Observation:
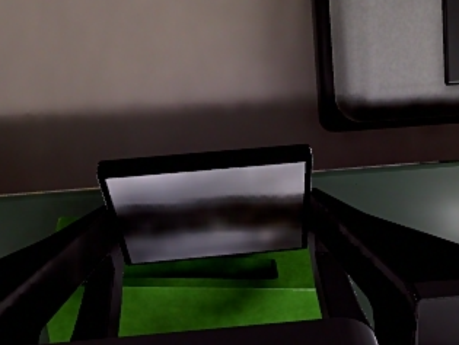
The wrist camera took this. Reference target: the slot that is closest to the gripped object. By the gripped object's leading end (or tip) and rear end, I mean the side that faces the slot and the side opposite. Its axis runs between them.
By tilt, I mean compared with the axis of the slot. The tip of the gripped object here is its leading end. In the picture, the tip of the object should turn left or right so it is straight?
left
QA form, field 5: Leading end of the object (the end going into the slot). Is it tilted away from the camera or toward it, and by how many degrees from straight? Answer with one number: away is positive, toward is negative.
7°
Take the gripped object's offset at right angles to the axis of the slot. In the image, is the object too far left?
No
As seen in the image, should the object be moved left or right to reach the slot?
Left
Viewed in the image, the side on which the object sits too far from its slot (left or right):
Right
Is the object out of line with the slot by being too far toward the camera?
No
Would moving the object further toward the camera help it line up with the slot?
Yes
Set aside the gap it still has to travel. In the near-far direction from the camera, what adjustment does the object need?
Move it nearer the camera.
